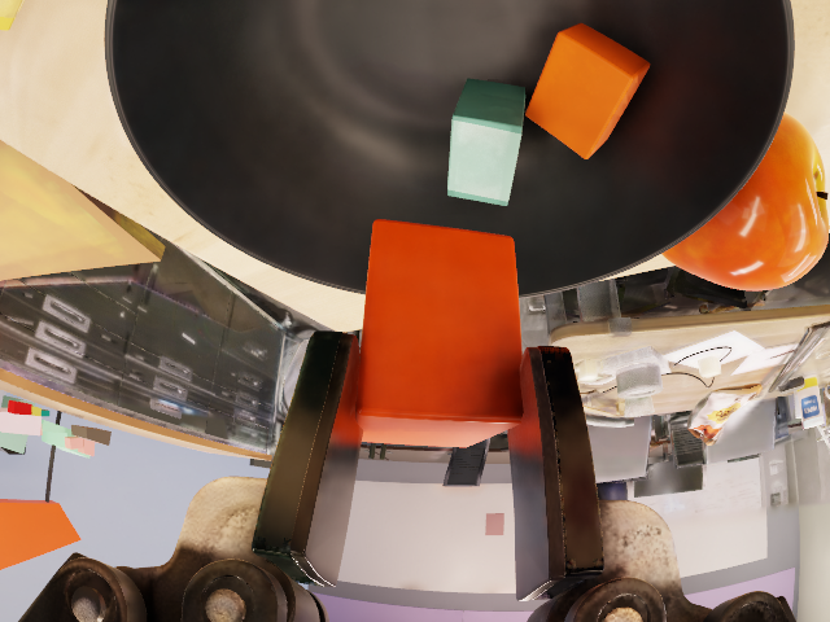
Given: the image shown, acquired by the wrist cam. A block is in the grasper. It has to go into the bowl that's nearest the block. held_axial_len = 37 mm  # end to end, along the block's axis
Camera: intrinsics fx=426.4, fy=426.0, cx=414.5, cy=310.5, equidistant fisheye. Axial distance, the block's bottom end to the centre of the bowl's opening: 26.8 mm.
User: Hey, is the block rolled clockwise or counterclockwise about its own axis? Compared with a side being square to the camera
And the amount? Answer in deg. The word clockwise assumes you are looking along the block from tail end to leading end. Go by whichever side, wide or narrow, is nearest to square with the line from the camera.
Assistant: Clockwise, 9°
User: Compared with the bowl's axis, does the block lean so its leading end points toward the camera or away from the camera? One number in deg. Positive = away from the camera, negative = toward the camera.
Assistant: +1
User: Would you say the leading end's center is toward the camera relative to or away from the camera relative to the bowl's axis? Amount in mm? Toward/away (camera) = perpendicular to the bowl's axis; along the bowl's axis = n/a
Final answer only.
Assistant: Away, 11.1 mm
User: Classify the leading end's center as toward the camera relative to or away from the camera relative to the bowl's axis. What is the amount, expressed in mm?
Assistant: Away, 11.1 mm
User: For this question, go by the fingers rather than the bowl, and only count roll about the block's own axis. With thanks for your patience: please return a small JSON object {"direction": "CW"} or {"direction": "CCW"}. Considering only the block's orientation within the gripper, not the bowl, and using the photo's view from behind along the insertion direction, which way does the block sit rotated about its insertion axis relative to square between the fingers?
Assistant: {"direction": "CW"}
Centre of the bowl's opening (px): (452, 151)
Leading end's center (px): (429, 271)
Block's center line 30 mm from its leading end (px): (425, 403)
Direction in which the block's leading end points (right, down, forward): [0.05, -0.91, 0.42]
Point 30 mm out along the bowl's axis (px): (454, 258)
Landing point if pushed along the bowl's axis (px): (431, 181)
